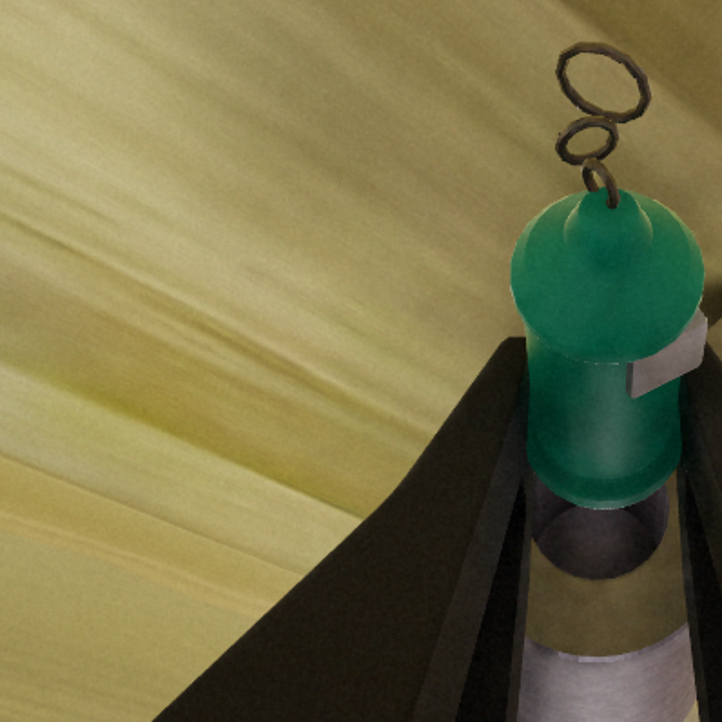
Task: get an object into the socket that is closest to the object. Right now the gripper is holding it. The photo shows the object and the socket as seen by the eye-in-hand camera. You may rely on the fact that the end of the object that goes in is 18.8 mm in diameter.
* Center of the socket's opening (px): [597, 502]
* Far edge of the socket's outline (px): [599, 434]
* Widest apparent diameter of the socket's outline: 146 px
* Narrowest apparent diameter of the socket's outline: 144 px
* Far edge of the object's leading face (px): [605, 347]
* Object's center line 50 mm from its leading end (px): [610, 124]
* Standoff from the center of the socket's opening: 35.2 mm
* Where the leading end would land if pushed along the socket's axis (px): [599, 568]
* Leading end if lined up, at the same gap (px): [601, 355]
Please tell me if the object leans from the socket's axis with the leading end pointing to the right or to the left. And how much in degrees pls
0°
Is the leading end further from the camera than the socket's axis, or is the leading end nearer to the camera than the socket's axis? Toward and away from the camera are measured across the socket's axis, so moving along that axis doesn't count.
Nearer
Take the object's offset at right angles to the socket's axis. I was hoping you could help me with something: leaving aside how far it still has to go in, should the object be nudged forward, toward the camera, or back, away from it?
back
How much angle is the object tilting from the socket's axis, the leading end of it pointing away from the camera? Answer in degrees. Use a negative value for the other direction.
6
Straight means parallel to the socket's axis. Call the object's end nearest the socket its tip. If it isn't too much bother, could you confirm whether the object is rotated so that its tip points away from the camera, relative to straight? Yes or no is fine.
Yes
